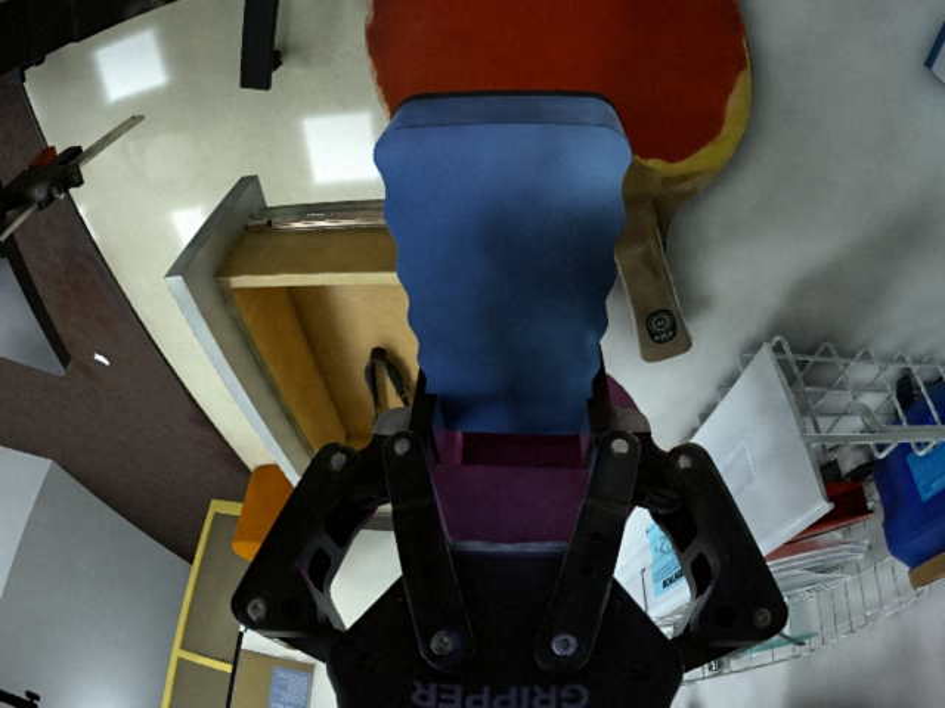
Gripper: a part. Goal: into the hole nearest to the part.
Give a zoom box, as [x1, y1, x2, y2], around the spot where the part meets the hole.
[230, 50, 740, 560]
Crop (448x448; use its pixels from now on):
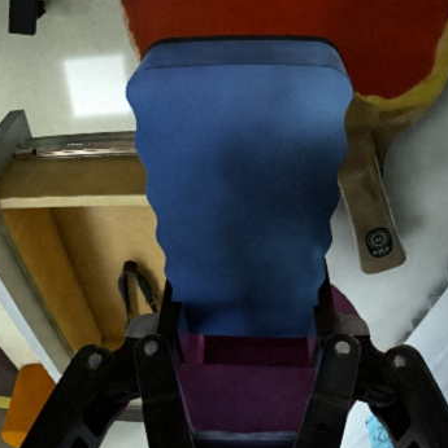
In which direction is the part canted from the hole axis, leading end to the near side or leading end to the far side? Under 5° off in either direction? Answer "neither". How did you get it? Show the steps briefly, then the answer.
Leading end at [246, 315]
50 mm back along its center line: [245, 223]
If it were straight, that would be at [246, 223]
The difference has a component of 0.0 px to the far side
At about 2.17 px/mm, that's 0.0 / 2.17 = 0.0 mm
Its tail end leans asin(0.0 / 50) = 0° that way
Answer: neither
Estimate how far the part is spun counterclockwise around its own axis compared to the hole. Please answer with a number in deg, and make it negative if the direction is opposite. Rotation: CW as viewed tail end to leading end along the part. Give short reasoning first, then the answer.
Across its leading end, its midline runs from [189, 313] to [304, 317]
Matched to the hole, that would run from [189, 313] to [304, 316]
So it's rolled about 0°
Answer: 0
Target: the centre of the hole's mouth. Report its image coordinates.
[260, 342]
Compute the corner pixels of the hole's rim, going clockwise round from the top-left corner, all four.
[200, 317], [321, 321], [324, 367], [194, 362]
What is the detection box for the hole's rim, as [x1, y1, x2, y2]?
[194, 317, 324, 367]
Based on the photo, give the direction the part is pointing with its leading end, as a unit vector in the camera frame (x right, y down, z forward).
[0.07, 0.66, 0.75]
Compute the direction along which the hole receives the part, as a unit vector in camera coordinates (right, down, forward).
[0.06, 0.66, 0.75]
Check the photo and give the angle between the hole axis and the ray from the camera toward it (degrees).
31°
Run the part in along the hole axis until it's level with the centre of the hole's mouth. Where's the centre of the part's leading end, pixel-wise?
[246, 342]
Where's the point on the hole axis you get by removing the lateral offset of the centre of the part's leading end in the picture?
[261, 314]
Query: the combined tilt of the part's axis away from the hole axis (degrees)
1°
